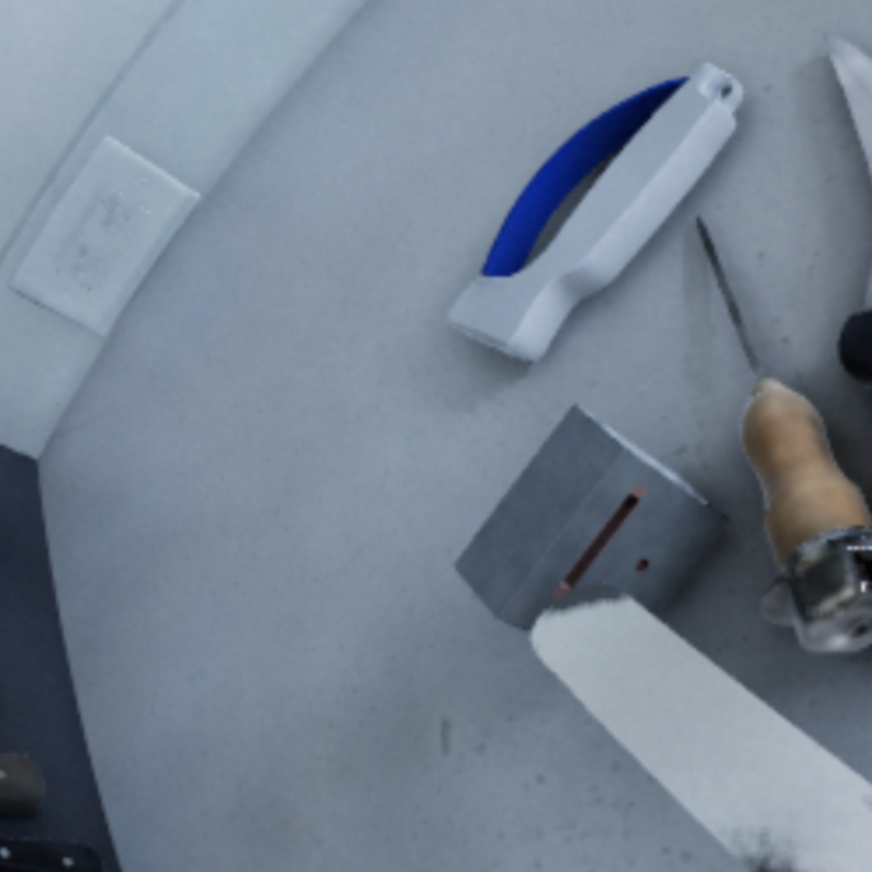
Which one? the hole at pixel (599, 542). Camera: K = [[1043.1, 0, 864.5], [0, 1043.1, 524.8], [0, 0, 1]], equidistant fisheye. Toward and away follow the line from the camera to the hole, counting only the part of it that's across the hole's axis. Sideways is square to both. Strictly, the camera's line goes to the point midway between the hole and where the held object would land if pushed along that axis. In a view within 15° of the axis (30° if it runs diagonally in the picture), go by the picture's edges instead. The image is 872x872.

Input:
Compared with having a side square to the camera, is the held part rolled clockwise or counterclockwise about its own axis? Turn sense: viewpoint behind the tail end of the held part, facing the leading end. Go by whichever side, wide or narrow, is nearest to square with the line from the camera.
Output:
clockwise
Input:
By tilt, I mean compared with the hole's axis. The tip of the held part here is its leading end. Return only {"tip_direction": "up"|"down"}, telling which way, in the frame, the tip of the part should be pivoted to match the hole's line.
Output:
{"tip_direction": "up"}
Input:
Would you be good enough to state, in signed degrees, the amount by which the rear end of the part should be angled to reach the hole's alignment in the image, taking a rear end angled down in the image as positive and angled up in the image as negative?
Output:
+4°
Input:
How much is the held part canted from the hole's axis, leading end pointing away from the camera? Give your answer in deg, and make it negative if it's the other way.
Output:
13
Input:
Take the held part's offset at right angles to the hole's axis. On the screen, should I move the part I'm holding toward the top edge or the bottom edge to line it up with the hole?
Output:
top
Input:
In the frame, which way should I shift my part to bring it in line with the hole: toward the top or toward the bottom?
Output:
top
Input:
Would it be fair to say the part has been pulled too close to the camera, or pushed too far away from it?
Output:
pulled
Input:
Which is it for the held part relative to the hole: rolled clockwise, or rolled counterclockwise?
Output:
clockwise
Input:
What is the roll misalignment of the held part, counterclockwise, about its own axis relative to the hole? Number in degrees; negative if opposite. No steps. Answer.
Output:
-26
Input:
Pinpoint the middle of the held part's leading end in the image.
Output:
[557, 602]
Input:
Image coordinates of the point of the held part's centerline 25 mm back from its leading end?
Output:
[602, 643]
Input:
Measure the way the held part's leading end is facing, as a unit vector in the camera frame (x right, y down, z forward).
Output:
[-0.67, -0.36, 0.65]
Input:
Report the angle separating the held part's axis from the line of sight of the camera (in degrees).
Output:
38
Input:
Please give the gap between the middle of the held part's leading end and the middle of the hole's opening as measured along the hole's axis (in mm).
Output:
8
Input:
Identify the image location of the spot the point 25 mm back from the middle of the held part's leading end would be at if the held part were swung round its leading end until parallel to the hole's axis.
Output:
[609, 658]
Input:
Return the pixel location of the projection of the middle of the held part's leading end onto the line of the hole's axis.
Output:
[615, 557]
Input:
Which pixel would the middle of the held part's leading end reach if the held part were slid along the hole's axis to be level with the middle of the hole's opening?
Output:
[542, 586]
